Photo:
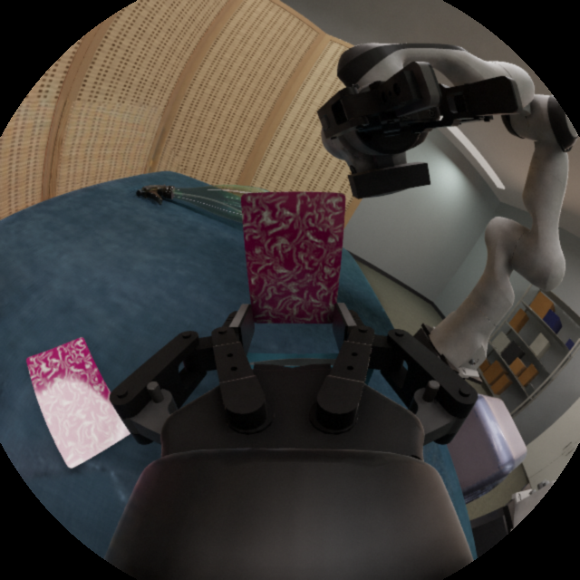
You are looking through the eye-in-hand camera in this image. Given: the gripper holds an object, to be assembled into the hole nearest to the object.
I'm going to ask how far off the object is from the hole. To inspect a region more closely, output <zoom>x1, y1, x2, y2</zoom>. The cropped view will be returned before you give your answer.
<zoom>170, 170, 420, 420</zoom>
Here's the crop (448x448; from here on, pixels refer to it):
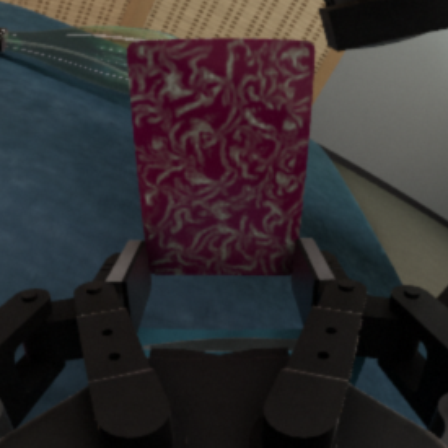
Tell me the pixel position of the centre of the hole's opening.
(240, 344)
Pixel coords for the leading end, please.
(221, 275)
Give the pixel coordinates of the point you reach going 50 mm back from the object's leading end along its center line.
(221, 154)
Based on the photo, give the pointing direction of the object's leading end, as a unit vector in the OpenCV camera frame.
[0.01, 0.86, 0.50]
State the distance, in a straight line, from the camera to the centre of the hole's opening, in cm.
14.2 cm
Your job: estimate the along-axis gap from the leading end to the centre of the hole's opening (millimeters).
6.3 mm
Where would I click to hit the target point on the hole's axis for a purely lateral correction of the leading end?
(240, 332)
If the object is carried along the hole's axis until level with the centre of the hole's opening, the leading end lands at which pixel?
(221, 287)
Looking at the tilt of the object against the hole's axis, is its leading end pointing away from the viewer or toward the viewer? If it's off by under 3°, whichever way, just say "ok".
ok
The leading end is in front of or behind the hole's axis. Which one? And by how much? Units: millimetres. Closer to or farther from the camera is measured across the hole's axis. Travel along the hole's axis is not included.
Behind, 29.9 mm
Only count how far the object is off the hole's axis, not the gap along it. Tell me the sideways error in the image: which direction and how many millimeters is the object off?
Left, 7.4 mm
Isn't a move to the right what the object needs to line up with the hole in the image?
Yes
